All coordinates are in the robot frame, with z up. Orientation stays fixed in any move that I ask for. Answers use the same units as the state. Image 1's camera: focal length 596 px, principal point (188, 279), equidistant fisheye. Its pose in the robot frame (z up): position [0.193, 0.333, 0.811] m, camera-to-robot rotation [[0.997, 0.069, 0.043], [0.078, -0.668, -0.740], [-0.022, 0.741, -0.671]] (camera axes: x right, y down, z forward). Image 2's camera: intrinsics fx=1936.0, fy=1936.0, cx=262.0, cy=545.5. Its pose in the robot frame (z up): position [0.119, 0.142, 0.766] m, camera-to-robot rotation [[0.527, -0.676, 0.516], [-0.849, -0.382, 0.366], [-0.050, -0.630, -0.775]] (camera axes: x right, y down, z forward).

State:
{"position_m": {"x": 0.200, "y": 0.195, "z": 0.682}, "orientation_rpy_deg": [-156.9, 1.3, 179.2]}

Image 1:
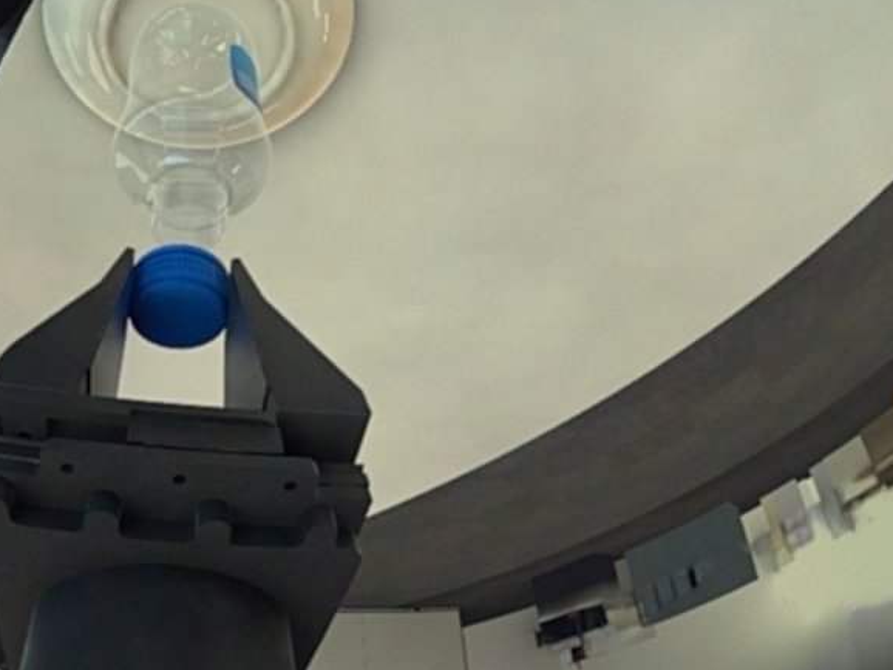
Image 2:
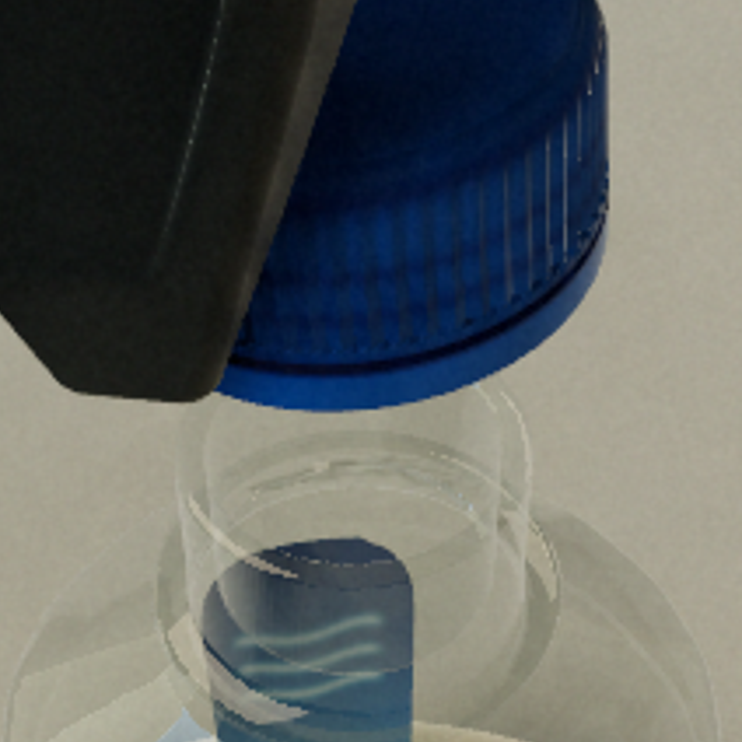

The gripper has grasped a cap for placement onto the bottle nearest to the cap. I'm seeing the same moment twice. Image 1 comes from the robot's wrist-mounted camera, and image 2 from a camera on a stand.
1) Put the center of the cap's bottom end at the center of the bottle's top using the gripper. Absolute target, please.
{"x": 0.202, "y": 0.197, "z": 0.659}
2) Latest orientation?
[-156.9, 1.3, 179.2]
